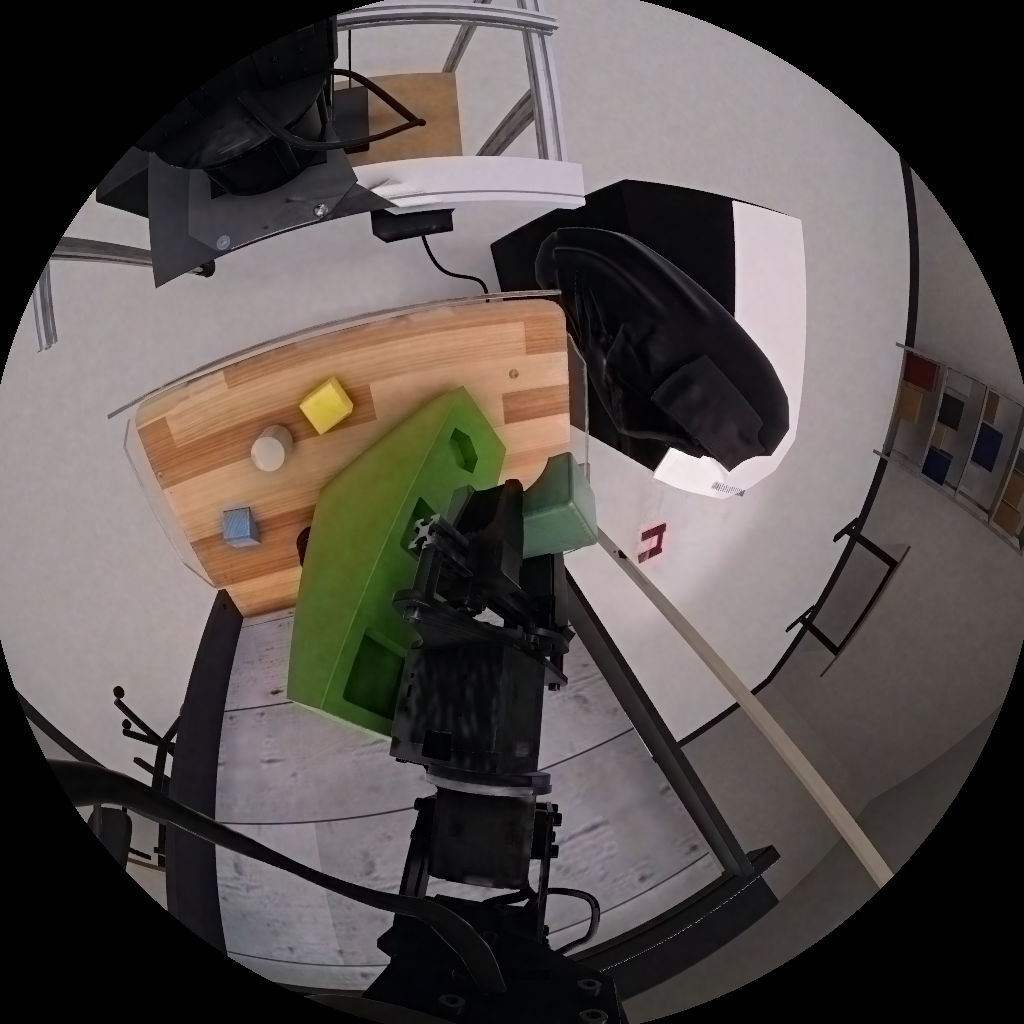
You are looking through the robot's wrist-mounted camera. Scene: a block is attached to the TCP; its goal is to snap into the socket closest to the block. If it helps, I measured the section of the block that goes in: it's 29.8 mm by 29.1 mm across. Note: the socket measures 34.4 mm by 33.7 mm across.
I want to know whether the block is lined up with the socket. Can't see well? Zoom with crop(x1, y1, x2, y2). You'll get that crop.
crop(350, 380, 660, 690)
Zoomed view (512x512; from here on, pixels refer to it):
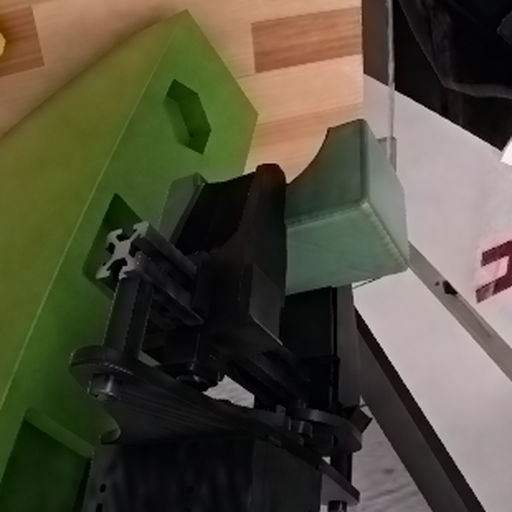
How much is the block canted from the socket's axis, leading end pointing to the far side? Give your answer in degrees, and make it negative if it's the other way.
-1
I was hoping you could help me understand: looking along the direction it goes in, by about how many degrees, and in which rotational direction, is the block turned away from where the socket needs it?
5° counterclockwise
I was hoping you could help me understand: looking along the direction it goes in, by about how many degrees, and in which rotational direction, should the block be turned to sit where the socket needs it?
5° clockwise
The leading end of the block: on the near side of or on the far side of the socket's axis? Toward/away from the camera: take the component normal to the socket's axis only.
Near side
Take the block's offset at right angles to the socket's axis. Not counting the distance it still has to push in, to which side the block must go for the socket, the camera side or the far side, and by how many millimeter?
To the far side, 4.9 mm.
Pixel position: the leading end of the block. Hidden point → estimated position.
(188, 248)
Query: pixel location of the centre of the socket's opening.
(132, 263)
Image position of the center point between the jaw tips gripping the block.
(281, 219)
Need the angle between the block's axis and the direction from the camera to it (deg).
56°
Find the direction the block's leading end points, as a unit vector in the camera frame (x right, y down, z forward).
[-0.87, 0.25, 0.43]
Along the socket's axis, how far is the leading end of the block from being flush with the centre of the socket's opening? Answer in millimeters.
26.2 mm
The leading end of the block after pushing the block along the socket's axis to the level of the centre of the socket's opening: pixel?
(122, 265)
